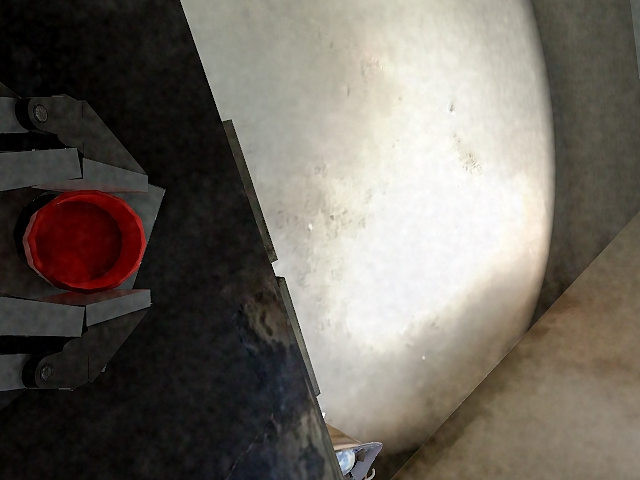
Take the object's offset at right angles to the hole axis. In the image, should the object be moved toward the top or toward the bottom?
Top

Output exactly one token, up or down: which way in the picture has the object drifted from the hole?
down

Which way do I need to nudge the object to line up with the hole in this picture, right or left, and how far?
Left, 1.9 mm

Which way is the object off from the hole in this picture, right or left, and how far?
Right, 1.9 mm

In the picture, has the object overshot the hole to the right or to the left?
It has overshot to the right.
